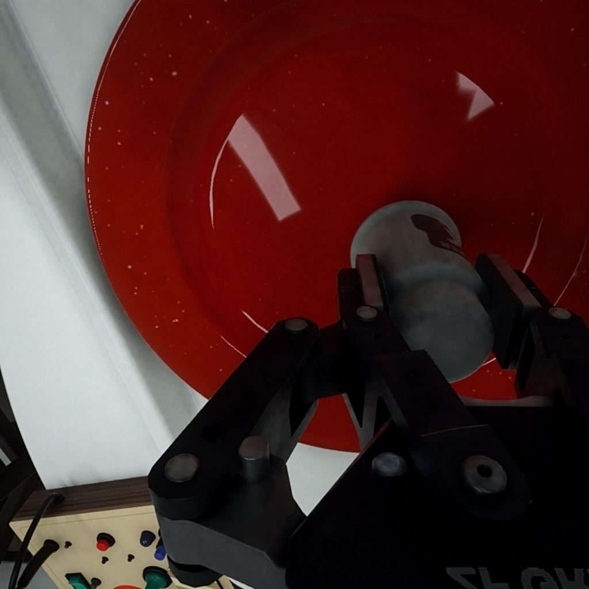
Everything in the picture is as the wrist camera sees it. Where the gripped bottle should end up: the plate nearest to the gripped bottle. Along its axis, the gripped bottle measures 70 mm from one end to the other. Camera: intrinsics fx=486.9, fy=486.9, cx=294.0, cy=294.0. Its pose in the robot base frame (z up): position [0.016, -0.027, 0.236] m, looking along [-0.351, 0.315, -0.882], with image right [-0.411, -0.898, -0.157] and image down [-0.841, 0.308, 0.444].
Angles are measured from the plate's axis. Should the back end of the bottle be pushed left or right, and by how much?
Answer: Left, 7°
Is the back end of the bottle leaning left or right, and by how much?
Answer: Right, 7°
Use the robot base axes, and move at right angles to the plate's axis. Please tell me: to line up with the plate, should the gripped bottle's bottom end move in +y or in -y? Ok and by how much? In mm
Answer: +y, 16.9 mm
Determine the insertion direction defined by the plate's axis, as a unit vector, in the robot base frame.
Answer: [0.00, 0.00, -1.00]
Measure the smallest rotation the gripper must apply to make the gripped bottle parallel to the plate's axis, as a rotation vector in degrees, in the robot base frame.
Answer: [-6, 5, 0]
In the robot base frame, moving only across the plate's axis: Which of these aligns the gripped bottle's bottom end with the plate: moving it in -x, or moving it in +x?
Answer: +x
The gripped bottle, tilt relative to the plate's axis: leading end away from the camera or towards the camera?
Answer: Towards
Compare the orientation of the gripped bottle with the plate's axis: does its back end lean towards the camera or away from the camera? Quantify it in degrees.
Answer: Away, 3 degrees
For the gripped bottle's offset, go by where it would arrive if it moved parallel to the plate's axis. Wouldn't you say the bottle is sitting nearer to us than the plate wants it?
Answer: No
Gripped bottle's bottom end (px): x=404, y=251
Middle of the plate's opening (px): x=360, y=227
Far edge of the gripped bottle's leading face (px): x=402, y=299
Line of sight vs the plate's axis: 19 degrees
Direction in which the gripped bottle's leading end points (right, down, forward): [0.03, -0.48, 0.88]
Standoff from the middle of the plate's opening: 24.7 mm
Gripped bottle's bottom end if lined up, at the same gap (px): x=358, y=246
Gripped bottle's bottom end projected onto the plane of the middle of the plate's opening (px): x=402, y=232
